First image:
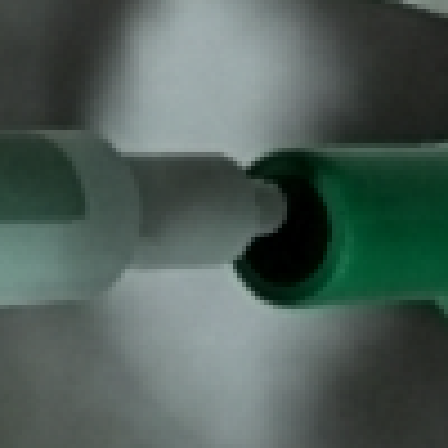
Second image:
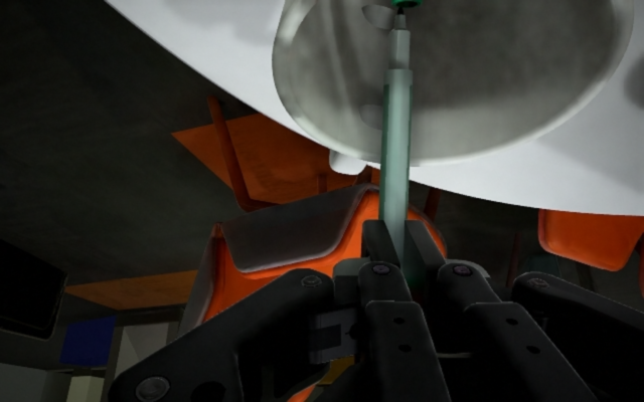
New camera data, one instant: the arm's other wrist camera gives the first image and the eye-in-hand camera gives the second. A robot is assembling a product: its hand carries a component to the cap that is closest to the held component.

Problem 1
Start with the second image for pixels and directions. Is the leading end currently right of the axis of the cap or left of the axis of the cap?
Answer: Left
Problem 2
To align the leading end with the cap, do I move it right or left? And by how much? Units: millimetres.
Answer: 2.0 mm right
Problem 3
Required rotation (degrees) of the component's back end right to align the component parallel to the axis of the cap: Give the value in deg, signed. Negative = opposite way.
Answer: 1
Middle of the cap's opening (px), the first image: (284, 229)
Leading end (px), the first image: (294, 206)
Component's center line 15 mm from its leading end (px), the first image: (145, 212)
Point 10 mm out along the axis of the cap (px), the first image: (186, 235)
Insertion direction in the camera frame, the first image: [0.57, 0.02, 0.82]
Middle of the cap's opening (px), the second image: (406, 4)
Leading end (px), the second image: (400, 6)
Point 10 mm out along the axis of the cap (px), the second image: (405, 34)
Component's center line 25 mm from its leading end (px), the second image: (397, 81)
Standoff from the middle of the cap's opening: 0.8 mm
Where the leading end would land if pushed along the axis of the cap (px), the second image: (400, 4)
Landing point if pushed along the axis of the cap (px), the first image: (301, 206)
